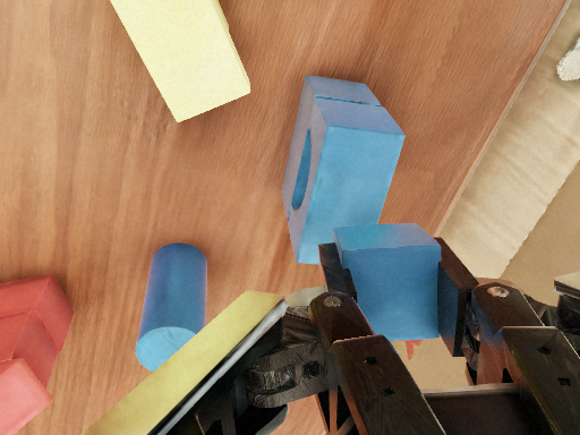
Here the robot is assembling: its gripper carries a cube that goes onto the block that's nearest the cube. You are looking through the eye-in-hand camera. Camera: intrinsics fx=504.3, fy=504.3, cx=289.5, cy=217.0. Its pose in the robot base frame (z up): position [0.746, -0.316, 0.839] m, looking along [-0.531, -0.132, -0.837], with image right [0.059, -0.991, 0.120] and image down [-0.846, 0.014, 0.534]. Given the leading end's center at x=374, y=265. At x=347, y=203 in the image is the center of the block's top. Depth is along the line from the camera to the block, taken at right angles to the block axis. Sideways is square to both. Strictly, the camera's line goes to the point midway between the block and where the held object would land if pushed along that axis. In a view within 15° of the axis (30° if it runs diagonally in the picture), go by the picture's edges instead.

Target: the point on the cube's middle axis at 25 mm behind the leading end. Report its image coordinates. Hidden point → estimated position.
x=390, y=291

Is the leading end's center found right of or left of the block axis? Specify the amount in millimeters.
Right, 0.5 mm

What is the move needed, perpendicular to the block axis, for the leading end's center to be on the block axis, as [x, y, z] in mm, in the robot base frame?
[9.8, 5.4, 0.0]

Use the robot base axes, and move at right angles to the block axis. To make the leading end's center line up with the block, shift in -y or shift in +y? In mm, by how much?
+y, 5.4 mm

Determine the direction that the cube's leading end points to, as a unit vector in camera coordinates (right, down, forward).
[-0.02, -0.22, 0.98]

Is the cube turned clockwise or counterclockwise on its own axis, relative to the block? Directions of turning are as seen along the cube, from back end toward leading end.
Counterclockwise

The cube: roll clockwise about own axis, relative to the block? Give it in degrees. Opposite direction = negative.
-12

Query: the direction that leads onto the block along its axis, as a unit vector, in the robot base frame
[0.00, 0.00, -1.00]

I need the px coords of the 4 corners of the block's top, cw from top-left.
x=327, y=124, x=407, y=135, x=363, y=269, x=295, y=264

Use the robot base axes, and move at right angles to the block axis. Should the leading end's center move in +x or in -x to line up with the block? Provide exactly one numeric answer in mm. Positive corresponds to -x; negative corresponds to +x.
-9.8

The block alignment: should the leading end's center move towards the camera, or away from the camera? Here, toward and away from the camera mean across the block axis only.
Towards

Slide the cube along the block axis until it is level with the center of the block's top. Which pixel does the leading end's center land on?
x=357, y=225

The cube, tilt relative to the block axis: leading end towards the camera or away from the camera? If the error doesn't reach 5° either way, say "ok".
Away

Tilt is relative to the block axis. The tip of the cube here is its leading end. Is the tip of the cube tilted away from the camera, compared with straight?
Yes
